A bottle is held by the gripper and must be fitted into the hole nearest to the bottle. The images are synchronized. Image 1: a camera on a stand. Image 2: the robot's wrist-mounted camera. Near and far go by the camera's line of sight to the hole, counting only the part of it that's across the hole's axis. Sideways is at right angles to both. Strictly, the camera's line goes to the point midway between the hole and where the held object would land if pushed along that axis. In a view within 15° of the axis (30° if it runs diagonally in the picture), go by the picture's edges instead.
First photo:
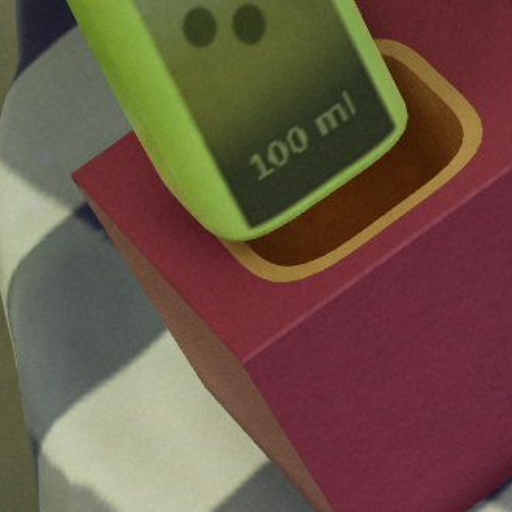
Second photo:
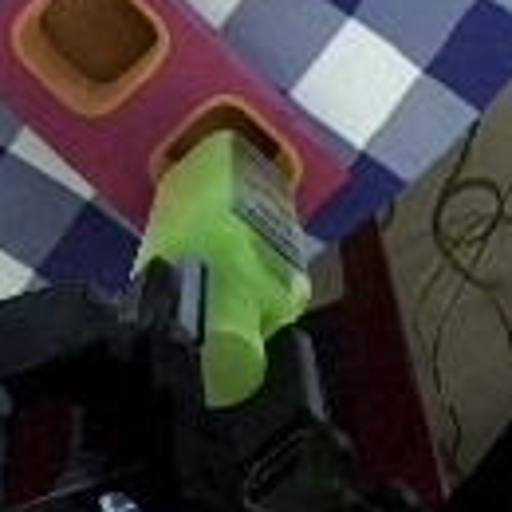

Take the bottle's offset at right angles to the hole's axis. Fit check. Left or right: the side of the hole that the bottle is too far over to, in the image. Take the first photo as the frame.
Left
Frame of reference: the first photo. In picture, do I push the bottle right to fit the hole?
Yes
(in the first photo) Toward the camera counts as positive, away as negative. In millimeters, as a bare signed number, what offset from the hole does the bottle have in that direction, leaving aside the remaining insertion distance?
-5
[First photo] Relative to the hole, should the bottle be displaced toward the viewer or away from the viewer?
Toward the viewer
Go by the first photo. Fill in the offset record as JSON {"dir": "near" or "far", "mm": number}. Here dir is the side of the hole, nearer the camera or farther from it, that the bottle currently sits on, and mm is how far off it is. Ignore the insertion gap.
{"dir": "far", "mm": 5}
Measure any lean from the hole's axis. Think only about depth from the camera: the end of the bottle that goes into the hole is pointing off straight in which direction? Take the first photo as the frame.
Toward the camera
